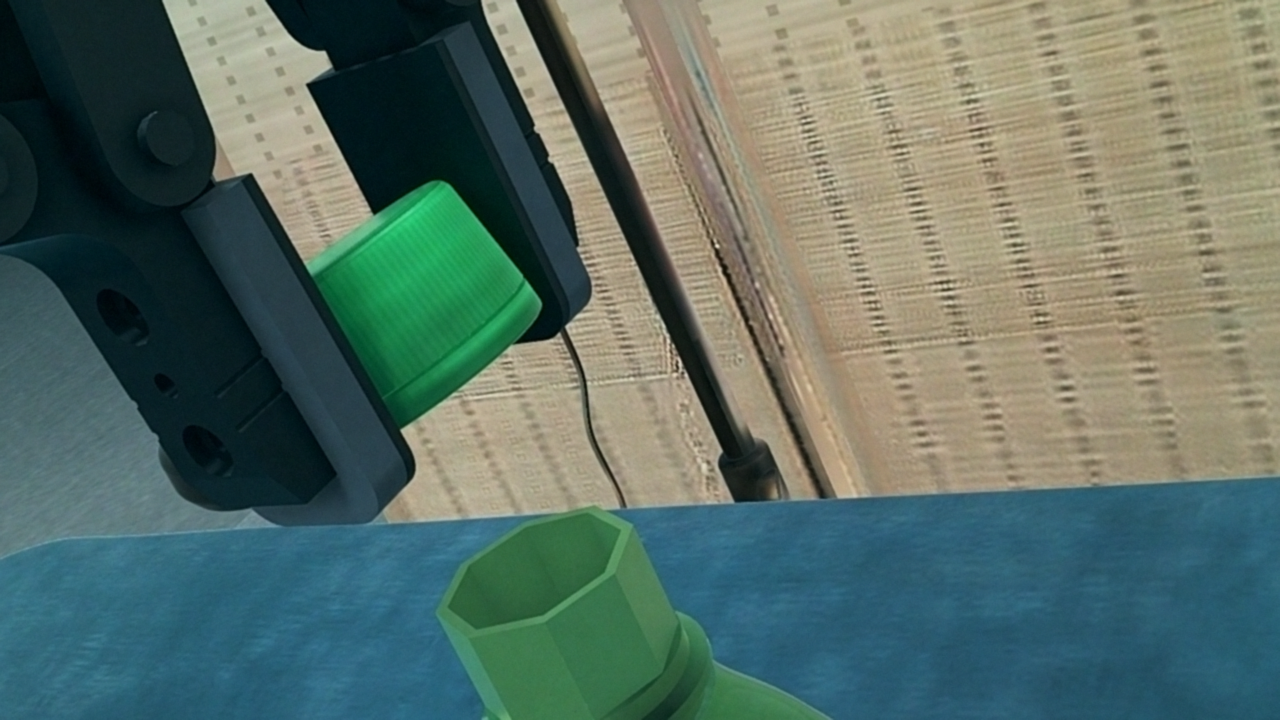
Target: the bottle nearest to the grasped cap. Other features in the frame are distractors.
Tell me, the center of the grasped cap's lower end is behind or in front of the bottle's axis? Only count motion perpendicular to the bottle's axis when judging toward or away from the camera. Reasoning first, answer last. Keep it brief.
Leading end at [433, 381], bottle at [534, 568]
Gap along the axis ≈ 25.0 mm
Pushed straight on, it lands at [522, 557]
Its miss has a component of 15.7 px away from the viewer
Scale that way ≈ 3.81 px/mm
Offset = 15.7 / 3.81 = 4.1 mm
So: behind
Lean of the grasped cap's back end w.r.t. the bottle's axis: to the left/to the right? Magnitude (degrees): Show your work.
Leading end at [433, 381]
10 mm back along its center line: [380, 310]
If it were straight, that would be at [394, 305]
The difference has a component of 15.0 px to the left
At about 9.0 px/mm, that's 15.0 / 9.0 = 1.7 mm
Its back end leans asin(1.7 / 10) = 10° that way, so its leading end points to the right
So: 10 degrees left
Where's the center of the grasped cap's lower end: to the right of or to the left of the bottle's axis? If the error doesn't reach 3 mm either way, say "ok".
ok
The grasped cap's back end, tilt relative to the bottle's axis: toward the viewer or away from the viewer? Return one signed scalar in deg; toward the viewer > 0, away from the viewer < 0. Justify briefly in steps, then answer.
If it were straight, the grasped cap would be seen about 71° from end-on
It's seen about 81° from end-on
Its back end leans 81 - 71 = 10° away from the viewer, so its leading end points toward the viewer
So: -10
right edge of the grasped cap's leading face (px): [542, 302]
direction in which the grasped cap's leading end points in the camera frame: [0.56, 0.80, 0.22]
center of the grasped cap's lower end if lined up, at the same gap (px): [444, 389]
